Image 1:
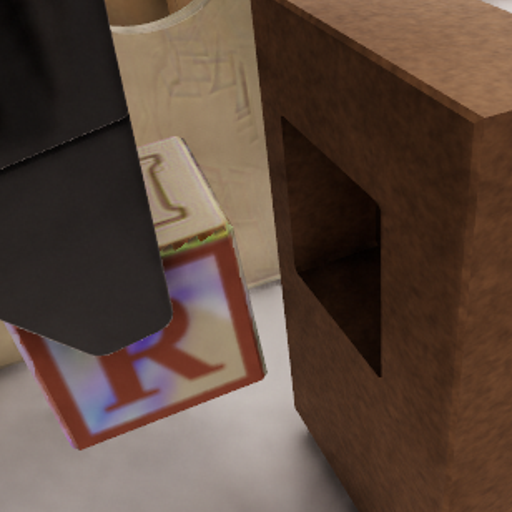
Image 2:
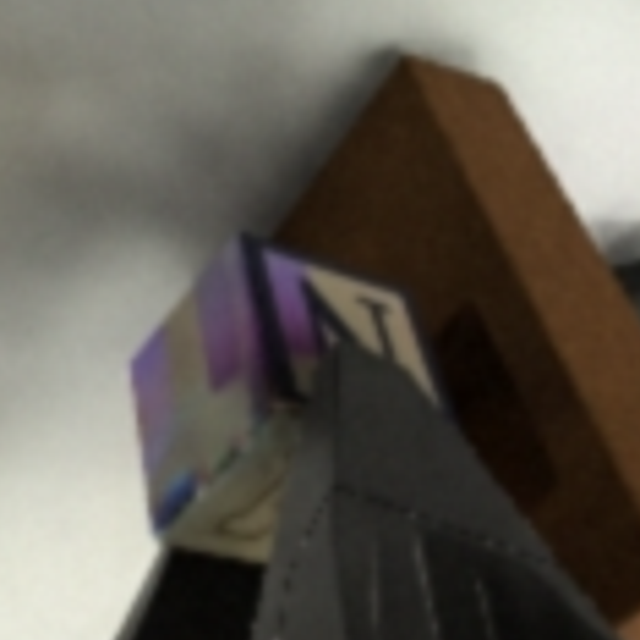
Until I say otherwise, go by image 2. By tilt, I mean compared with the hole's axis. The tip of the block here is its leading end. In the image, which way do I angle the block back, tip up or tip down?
Tip up
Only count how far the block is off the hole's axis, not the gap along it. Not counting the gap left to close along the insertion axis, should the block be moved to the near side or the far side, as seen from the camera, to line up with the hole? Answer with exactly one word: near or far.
far
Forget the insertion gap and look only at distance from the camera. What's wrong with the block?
Too close to the camera.
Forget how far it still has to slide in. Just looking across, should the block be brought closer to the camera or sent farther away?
farther away
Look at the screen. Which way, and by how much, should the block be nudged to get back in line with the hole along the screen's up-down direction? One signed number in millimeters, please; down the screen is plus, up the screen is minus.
+1.2 mm
